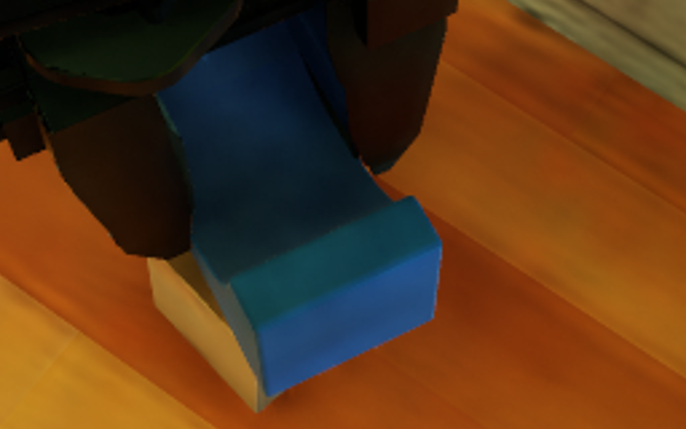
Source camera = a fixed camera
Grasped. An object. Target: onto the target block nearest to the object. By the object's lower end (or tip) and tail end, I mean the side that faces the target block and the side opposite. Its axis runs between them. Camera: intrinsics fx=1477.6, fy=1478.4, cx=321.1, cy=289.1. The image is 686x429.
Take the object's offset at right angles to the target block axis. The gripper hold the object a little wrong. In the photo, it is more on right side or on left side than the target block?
Right side
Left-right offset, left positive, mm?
-0.9 mm
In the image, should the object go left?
Yes
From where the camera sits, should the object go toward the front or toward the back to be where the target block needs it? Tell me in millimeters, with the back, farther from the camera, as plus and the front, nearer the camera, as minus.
-2.7 mm
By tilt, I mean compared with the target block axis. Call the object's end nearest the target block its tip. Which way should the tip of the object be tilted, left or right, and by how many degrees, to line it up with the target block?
Left, 3.3 degrees
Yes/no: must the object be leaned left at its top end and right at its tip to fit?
no
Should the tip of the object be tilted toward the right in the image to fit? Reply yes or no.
no
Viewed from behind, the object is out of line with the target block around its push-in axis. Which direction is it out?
Clockwise
